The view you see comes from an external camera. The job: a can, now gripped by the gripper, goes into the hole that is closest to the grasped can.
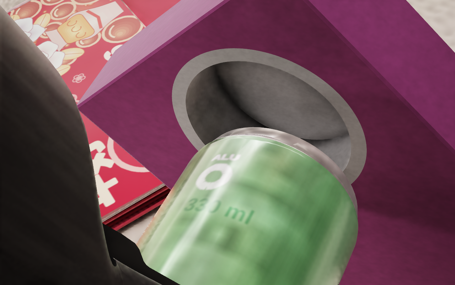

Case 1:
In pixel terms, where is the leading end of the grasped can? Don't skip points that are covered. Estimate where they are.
(279, 189)
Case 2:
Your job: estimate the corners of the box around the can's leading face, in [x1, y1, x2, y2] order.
[203, 125, 359, 247]
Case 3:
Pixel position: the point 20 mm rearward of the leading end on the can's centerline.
(254, 236)
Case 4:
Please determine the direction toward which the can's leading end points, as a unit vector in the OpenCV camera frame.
[0.40, -0.64, 0.66]
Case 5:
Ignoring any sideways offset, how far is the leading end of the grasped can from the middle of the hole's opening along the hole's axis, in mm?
23 mm
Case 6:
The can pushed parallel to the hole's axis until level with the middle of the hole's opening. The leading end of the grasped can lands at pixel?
(303, 136)
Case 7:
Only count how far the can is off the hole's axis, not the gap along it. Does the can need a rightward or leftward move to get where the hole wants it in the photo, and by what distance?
Leftward, 12 mm
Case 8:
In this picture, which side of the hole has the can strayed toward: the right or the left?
It has strayed toward the right.
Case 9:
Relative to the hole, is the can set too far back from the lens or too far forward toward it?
Too far forward toward the lens, 5 mm.
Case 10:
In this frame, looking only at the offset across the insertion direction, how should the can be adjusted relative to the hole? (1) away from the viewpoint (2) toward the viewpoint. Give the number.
1
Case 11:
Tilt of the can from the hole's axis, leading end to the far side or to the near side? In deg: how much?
5° to the far side
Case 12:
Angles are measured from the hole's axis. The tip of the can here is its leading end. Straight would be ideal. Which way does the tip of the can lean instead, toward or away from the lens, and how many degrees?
Away from the lens, 5°
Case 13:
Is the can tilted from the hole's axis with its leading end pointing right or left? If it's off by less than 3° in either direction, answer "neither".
neither
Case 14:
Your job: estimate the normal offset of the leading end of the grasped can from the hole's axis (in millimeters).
13
